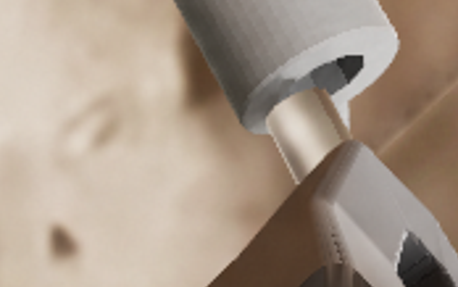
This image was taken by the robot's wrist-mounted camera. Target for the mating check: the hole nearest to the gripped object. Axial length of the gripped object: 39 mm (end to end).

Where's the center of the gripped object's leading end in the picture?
(296, 108)
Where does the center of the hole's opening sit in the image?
(321, 83)
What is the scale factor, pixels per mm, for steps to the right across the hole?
8.6
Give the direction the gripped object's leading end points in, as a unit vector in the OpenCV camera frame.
[-0.45, -0.76, 0.46]
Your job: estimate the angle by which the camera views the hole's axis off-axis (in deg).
70°
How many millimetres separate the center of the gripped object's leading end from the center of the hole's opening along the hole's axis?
2.8 mm
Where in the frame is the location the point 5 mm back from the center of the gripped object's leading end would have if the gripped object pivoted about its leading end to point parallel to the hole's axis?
(317, 145)
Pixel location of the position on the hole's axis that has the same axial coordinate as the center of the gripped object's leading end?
(333, 103)
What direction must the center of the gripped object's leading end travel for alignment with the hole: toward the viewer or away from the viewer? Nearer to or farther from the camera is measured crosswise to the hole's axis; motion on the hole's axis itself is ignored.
Away
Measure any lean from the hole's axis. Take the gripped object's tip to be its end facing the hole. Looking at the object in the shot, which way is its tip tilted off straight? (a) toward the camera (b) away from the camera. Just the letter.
b
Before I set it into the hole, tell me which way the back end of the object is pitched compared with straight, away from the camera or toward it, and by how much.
Toward the camera by 4°
